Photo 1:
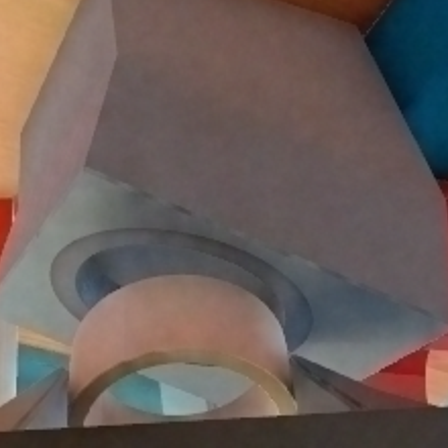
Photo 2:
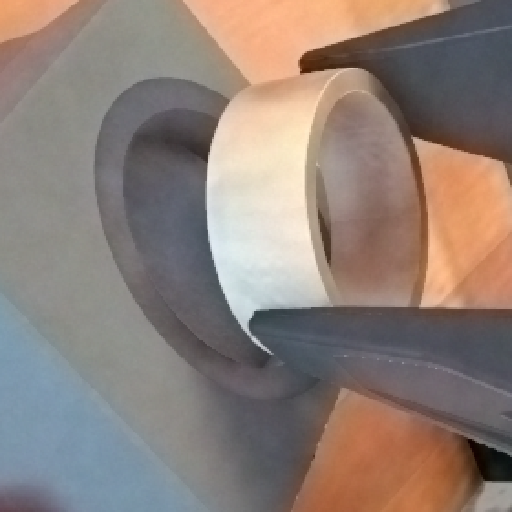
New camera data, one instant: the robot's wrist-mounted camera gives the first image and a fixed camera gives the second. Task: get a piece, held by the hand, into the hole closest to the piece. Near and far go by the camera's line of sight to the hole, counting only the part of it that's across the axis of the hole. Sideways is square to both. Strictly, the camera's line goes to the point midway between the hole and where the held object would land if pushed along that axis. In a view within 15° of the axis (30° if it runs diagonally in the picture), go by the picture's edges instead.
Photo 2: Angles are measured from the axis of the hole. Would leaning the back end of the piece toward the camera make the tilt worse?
No
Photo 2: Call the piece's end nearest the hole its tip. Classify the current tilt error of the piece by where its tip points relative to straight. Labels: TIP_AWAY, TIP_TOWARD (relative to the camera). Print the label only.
TIP_TOWARD
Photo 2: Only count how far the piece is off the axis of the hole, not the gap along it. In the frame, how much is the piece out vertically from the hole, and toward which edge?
1.7 mm, toward the bottom edge
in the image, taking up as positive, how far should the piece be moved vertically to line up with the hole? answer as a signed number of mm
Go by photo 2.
+1.7 mm
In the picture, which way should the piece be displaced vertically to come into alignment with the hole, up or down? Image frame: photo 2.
Up
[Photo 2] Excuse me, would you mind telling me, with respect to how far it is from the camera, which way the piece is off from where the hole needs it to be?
Too near the camera
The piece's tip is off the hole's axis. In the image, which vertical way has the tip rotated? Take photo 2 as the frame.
Up
